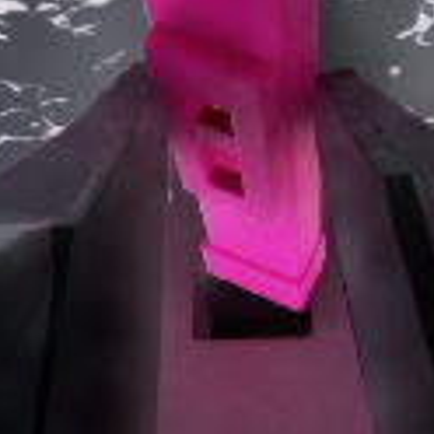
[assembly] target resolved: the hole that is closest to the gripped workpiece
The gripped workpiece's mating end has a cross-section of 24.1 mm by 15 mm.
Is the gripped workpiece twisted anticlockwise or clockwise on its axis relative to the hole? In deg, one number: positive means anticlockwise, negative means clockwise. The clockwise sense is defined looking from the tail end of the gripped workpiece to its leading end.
-25
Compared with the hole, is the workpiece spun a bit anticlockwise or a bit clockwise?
clockwise
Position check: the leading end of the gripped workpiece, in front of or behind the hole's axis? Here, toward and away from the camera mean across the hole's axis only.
Behind
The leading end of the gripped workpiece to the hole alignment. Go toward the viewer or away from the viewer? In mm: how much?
4.3 mm toward
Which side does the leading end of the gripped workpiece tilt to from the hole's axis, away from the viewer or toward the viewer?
Away
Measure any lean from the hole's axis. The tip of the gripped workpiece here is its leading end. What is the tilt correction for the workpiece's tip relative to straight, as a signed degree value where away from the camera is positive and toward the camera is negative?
-6°
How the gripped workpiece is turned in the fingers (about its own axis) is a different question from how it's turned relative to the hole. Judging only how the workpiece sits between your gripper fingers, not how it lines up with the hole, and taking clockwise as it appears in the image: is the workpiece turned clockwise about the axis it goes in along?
Yes
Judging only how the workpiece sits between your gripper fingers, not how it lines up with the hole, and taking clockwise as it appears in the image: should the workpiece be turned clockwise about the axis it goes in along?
No
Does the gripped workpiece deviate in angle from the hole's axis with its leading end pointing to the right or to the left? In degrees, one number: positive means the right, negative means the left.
-1
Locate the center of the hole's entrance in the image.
[251, 299]
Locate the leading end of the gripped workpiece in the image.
[266, 264]
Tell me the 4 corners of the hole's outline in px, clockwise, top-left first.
[194, 264], [309, 260], [312, 337], [190, 340]
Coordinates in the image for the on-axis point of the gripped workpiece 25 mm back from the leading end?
[260, 223]
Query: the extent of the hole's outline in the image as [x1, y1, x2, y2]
[190, 260, 312, 340]
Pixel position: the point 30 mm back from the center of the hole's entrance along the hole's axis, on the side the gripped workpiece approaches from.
[238, 240]
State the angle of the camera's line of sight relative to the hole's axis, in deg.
24
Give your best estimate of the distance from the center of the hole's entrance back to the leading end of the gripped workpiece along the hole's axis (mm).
7.7
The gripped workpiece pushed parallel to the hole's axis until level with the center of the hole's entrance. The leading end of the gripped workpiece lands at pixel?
[268, 278]
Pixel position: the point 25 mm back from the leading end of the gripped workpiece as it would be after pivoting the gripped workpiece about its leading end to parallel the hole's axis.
[256, 211]
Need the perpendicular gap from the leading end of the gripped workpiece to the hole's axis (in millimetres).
6.6
